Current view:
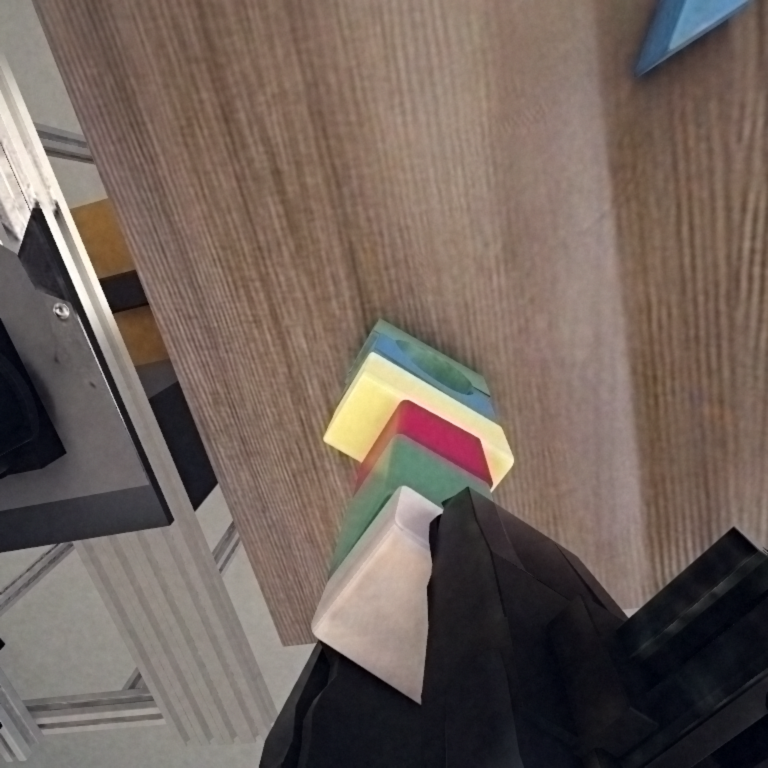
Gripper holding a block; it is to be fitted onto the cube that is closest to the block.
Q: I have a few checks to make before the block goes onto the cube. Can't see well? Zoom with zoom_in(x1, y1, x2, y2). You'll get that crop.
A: zoom_in(290, 360, 600, 670)
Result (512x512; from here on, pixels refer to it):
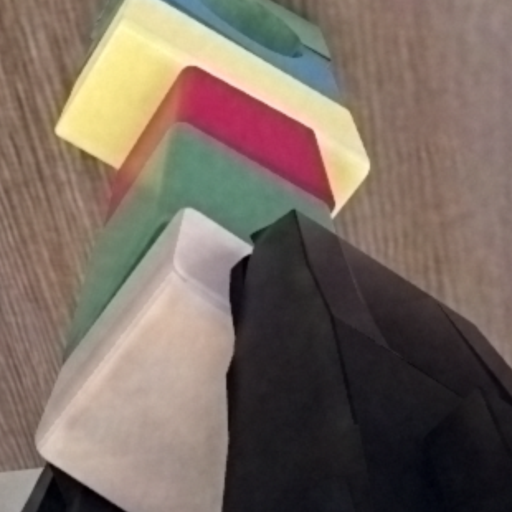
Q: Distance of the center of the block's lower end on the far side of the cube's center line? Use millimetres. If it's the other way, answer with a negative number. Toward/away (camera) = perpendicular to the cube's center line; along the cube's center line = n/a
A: -2.7
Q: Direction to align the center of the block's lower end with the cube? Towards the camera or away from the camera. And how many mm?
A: Away, 2.7 mm
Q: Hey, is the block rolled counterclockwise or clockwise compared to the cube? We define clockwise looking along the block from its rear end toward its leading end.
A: Clockwise
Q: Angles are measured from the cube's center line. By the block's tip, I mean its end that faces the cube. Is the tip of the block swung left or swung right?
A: It's swung right.
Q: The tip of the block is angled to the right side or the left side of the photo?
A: It is angled to the right side.
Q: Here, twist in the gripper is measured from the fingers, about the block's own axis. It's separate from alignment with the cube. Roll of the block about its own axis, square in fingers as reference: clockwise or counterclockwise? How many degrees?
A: Counterclockwise, 1°
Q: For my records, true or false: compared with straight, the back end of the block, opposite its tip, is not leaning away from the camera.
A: True
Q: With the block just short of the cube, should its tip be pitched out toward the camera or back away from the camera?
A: Out toward the camera
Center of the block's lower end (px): (223, 351)
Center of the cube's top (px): (205, 350)
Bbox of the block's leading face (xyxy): [62, 198, 398, 489]
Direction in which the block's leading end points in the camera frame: [0.15, -0.26, 0.95]
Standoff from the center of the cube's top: 3.0 mm
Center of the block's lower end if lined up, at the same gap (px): (205, 367)
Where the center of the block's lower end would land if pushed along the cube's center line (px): (223, 334)
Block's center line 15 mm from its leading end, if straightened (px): (222, 451)
